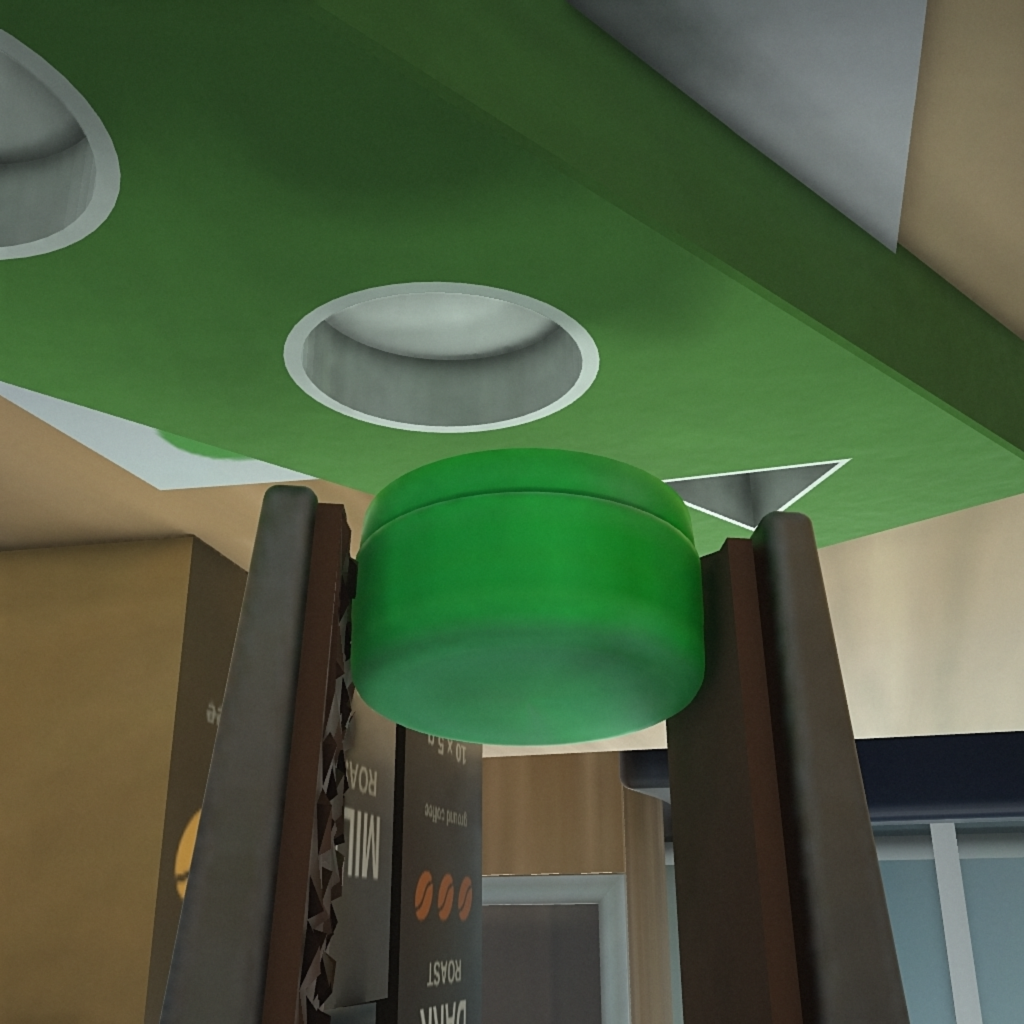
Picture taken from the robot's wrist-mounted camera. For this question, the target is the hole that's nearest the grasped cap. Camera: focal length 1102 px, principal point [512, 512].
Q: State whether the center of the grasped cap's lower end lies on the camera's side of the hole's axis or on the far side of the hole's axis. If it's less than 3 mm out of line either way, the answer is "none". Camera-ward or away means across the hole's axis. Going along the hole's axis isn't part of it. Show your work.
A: Leading end at [526, 534], hole at [442, 367]
Gap along the axis ≈ 25.3 mm
Pushed straight in, it lands at [524, 289]
Its miss has a component of 78.1 px towards the camera
Scale that way ≈ 4.86 px/mm
Offset = 78.1 / 4.86 = 16.1 mm
Answer: Camera's side
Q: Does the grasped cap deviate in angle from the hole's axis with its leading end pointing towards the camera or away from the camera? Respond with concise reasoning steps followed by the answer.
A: If it were straight, the grasped cap would be seen about 71° from end-on
It's seen about 62° from end-on
Its tail end leans 71 - 62 = 9° towards the camera, so its leading end points away from the camera
Answer: Away
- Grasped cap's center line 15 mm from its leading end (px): [527, 695]
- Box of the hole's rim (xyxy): [301, 292, 582, 426]
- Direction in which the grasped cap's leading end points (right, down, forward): [0.00, -0.88, 0.48]
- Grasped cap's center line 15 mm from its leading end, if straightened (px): [528, 702]
